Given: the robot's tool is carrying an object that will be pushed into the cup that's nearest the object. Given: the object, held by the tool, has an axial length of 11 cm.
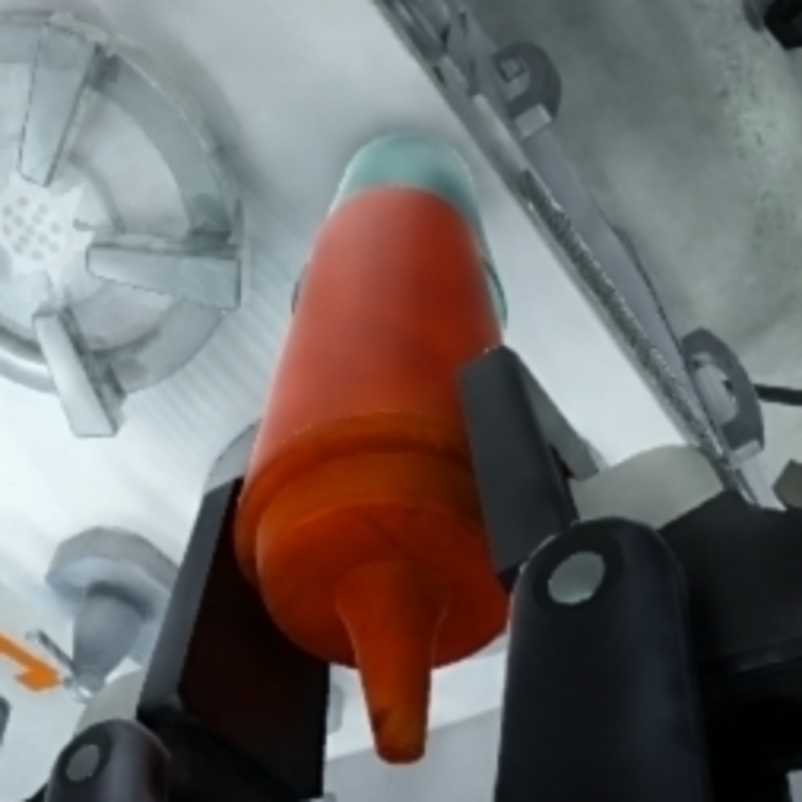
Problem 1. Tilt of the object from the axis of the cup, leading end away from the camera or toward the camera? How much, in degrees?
6° away

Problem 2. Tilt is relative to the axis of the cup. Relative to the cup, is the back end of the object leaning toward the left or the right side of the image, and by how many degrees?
Toward the right side, 2 degrees

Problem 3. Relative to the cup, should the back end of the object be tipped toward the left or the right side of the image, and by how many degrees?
Toward the left side, 2 degrees

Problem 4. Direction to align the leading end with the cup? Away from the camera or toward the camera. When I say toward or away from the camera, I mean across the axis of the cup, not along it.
Away
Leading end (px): [396, 264]
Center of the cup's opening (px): [398, 319]
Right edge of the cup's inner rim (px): [501, 327]
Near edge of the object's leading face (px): [402, 183]
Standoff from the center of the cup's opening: 6 mm
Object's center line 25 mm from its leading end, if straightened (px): [390, 332]
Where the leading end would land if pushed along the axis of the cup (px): [397, 250]
